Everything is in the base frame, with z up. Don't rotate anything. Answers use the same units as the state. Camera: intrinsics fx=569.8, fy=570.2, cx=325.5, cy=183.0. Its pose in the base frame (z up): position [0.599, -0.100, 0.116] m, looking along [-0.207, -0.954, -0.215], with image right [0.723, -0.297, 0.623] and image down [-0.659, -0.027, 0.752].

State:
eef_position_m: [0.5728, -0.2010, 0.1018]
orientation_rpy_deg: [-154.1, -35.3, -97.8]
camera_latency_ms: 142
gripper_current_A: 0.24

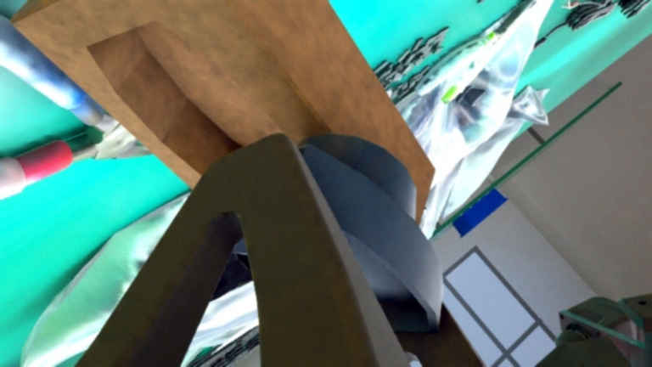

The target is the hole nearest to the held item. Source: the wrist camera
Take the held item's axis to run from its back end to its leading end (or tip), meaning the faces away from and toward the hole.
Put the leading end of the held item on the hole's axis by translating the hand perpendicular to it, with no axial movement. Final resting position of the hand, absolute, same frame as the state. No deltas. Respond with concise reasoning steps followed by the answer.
Now at [0.5728, -0.2010, 0.1018]
Move by [-0.0196, 0.0006, -0.0262]
x: 0.5728 - 0.0196 = 0.5532
y: -0.2010 + 0.0006 = -0.2004
z: 0.1018 - 0.0262 = 0.0756
Answer: [0.5532, -0.2004, 0.0756]
